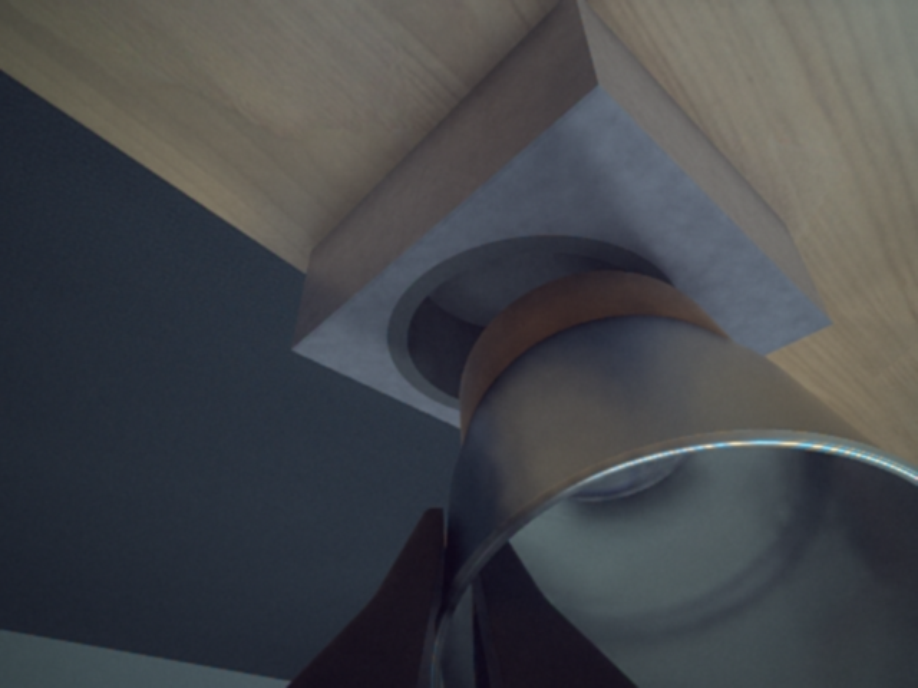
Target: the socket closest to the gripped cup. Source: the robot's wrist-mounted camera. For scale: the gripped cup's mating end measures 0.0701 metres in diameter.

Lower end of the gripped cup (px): (593, 399)
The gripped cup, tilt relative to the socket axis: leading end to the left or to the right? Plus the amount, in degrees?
Left, 5°
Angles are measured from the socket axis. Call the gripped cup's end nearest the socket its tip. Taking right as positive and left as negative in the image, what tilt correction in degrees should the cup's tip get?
5°
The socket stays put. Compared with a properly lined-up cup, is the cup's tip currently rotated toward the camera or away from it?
The tip is rotated 28° away from the camera.
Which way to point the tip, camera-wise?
Toward the camera.
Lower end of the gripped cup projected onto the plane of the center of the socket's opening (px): (582, 329)
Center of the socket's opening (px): (533, 344)
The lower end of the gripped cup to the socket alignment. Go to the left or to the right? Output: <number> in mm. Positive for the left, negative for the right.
14
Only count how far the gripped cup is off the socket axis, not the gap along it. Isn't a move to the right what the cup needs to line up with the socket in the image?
No
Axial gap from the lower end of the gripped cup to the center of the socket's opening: 23 mm
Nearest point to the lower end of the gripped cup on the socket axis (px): (539, 412)
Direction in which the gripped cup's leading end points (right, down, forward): [0.00, -0.39, 0.92]
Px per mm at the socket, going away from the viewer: 2.1
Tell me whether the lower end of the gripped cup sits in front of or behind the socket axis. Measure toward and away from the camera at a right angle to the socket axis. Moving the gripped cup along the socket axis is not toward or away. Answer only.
In front
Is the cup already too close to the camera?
Yes
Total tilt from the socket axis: 29°
